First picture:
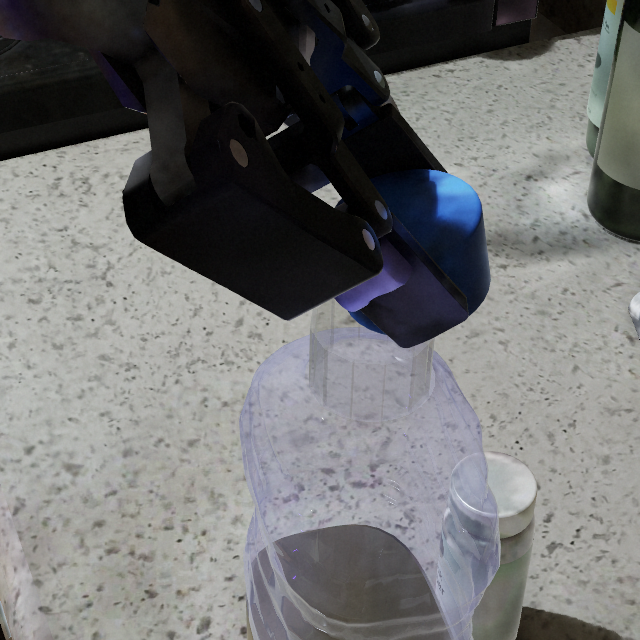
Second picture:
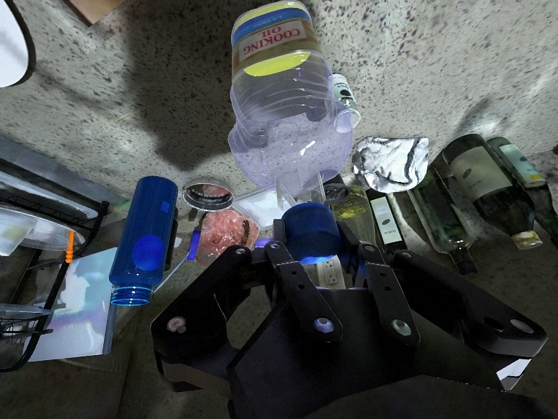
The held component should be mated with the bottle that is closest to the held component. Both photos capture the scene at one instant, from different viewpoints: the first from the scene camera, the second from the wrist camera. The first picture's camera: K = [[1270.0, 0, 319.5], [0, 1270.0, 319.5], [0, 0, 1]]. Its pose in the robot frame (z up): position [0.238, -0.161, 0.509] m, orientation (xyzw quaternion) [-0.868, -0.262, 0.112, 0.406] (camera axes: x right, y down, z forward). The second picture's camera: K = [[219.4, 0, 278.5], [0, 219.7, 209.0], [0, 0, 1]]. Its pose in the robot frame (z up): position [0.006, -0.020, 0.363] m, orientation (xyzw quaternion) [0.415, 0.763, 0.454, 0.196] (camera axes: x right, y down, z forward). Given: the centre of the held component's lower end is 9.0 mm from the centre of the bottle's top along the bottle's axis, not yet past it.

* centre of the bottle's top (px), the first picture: [373, 322]
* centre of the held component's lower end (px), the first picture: [416, 288]
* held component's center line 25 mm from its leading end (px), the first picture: [404, 219]
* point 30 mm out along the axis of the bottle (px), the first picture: [378, 237]
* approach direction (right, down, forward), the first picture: [-0.02, 0.76, 0.65]
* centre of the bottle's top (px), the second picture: [301, 202]
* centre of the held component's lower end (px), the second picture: [306, 220]
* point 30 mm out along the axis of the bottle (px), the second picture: [307, 239]
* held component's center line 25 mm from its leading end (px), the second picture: [311, 247]
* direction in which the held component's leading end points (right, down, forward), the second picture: [-0.05, -0.74, 0.67]
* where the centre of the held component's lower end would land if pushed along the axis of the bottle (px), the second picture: [305, 210]
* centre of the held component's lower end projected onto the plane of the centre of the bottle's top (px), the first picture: [414, 312]

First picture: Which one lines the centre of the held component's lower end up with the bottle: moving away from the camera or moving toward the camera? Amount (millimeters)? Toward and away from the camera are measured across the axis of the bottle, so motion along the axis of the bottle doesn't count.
toward, 5.7 mm

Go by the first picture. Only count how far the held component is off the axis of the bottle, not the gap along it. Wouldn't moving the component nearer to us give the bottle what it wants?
Yes

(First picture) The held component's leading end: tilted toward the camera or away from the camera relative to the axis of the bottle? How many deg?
away, 3°

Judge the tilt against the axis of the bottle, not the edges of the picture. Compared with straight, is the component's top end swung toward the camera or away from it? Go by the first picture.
The top end is swung toward the camera.

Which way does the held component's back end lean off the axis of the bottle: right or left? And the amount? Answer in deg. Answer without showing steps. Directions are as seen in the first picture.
left, 11°

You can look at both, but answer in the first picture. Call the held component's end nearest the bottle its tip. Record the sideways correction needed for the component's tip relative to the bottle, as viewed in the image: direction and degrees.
Left, 11°

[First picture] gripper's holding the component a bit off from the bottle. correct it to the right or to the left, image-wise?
to the left

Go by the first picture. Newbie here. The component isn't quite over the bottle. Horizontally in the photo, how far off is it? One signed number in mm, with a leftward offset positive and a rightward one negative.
-11.5 mm
